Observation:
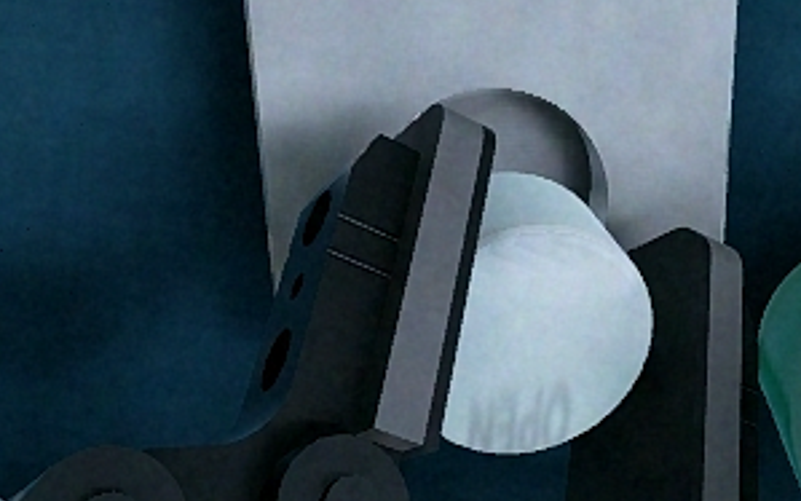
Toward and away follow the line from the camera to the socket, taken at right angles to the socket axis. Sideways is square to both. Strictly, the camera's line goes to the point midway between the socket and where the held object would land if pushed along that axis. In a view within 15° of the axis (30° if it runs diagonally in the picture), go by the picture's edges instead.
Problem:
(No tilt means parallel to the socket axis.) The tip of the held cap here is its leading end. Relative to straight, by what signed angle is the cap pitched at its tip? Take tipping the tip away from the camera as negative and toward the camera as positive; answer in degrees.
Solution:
+8°
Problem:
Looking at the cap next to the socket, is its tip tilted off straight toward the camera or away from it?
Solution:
Its tip is tilted off toward the camera.
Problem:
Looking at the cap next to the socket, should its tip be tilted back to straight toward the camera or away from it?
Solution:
Its tip should be tilted back away from the camera.
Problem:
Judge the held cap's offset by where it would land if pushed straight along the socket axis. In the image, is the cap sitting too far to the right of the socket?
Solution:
No
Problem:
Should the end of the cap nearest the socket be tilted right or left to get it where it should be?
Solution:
right
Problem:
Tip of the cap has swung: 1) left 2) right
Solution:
1
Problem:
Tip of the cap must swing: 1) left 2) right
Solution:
2
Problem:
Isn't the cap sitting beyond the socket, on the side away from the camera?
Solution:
Yes
